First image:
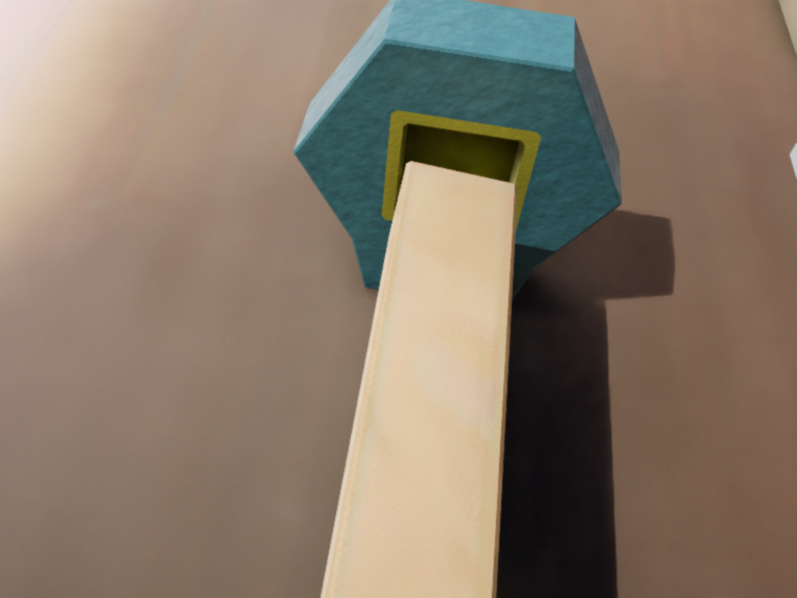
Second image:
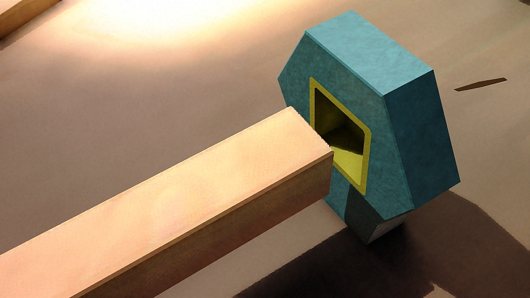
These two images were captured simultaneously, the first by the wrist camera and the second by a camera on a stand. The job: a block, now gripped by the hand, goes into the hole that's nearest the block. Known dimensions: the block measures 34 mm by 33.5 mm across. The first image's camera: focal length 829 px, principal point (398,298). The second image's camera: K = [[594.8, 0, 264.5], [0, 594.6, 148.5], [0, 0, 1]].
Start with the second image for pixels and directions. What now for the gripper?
Roll the block 5.2° anticlockwise, as seen from its rear end. Then push it straight in.
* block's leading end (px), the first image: (450,211)
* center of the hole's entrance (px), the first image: (456,179)
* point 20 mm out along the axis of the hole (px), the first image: (449,222)
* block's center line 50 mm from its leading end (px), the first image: (434,339)
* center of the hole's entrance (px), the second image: (337,136)
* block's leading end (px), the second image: (310,150)
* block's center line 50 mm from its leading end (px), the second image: (219,200)
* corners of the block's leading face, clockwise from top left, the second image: (290,103), (335,151), (330,194), (289,149)
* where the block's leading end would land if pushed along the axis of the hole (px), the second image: (337,136)
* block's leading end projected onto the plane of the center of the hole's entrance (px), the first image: (455,178)
